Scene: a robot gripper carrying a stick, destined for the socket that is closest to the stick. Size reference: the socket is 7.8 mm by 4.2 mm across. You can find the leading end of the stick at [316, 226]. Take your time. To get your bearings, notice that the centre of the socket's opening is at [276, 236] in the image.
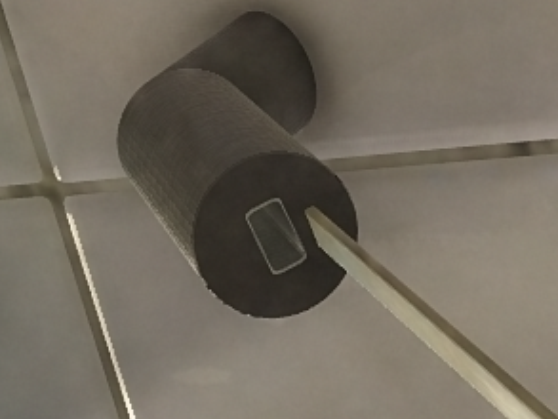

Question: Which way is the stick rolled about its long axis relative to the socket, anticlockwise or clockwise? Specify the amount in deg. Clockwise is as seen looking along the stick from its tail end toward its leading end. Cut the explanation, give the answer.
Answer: 3 deg clockwise
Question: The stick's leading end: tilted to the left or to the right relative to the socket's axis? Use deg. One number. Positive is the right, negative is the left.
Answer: -4
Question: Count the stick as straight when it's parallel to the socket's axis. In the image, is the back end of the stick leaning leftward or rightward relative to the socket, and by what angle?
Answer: Rightward, 4°
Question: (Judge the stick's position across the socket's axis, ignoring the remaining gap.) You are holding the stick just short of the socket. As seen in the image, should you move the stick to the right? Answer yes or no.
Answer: No
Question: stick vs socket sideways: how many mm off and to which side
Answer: 3.2 mm, right
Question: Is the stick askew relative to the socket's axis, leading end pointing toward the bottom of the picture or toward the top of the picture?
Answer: up
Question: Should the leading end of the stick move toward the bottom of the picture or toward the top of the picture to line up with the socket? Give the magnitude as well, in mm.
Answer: 2.7 mm down
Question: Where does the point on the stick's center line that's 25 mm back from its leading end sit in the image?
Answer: [385, 287]
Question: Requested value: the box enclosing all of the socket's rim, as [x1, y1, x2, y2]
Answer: [246, 198, 306, 273]
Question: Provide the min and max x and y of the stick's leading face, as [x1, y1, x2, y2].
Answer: [304, 204, 329, 247]
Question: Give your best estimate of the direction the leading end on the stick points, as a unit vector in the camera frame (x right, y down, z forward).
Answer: [-0.29, -0.12, 0.95]
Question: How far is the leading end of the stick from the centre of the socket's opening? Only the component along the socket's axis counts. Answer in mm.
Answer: 7.2 mm
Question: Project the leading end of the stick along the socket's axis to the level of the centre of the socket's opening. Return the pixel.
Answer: [302, 212]
